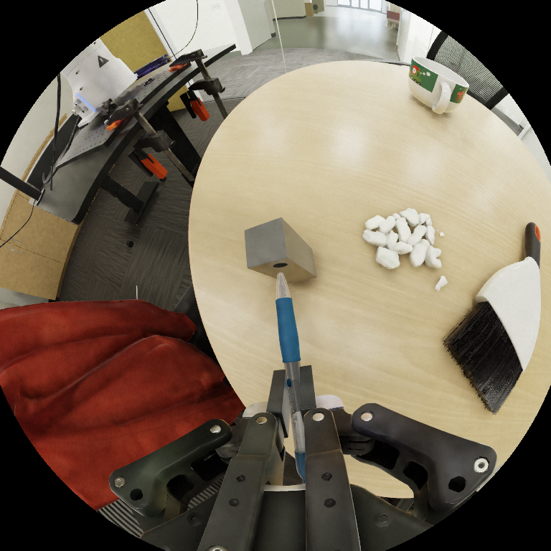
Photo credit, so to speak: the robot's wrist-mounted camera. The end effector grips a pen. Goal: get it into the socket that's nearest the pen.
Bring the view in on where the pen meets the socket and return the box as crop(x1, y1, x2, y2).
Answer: crop(230, 230, 330, 330)
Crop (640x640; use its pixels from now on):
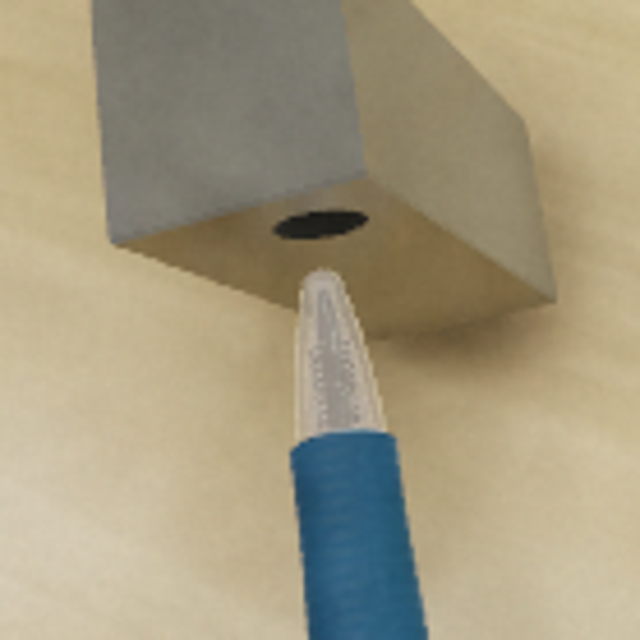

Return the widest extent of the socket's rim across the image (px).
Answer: 95 px

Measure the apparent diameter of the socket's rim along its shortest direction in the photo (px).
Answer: 27 px

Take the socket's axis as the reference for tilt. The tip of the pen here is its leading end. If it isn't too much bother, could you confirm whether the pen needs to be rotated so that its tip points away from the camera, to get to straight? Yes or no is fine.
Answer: No

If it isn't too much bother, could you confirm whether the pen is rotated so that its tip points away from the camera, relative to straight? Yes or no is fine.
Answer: Yes

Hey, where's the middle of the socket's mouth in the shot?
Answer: x=320, y=225

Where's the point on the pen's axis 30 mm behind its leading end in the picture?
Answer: x=360, y=558

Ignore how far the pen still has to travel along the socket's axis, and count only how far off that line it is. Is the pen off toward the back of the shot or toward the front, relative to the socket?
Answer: Toward the back

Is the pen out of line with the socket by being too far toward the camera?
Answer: No

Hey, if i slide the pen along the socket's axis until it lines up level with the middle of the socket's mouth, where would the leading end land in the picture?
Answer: x=317, y=248

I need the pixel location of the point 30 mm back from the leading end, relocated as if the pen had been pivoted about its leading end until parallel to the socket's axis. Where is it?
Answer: x=357, y=565

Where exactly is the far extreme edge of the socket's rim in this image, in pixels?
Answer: x=322, y=238

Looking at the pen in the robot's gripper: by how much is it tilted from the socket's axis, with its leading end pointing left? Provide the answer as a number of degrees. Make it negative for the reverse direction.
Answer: 1

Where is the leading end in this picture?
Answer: x=320, y=276
